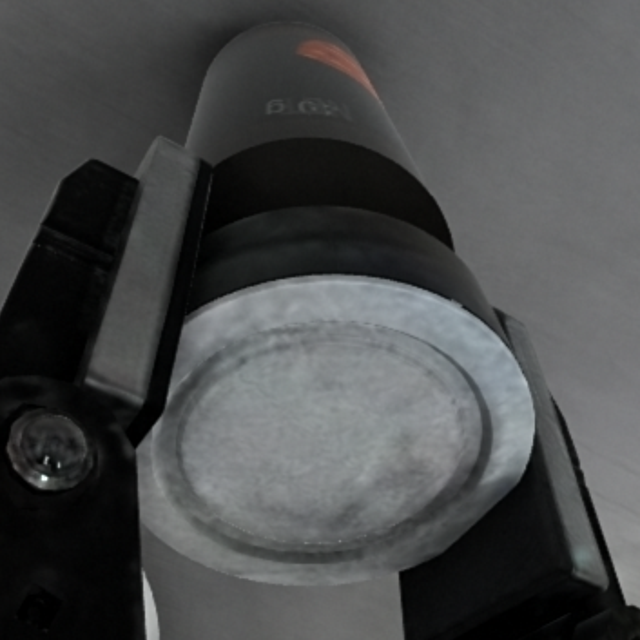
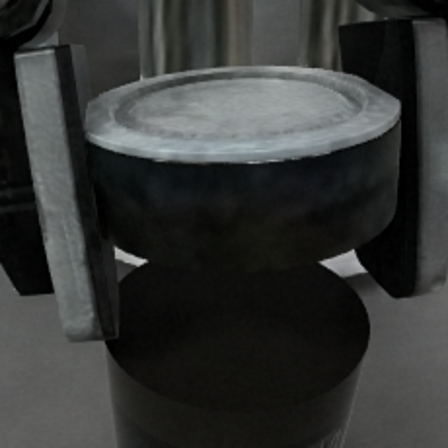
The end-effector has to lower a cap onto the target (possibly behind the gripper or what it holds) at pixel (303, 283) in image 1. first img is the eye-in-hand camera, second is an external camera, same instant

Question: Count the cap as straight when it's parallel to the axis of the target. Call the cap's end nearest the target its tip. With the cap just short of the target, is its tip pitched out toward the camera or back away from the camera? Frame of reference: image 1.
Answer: Out toward the camera
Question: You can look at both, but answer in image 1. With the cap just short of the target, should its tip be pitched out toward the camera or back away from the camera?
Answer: Back away from the camera
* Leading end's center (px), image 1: (310, 369)
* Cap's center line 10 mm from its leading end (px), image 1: (318, 435)
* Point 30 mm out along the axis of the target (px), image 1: (318, 429)
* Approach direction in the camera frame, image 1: [0.00, -0.47, 0.88]
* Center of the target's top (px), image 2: (236, 312)
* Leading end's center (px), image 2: (242, 193)
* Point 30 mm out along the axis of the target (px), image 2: (245, 119)
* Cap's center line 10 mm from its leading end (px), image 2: (239, 120)
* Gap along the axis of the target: 19.6 mm
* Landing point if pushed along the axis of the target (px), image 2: (237, 311)
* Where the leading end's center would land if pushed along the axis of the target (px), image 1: (302, 284)
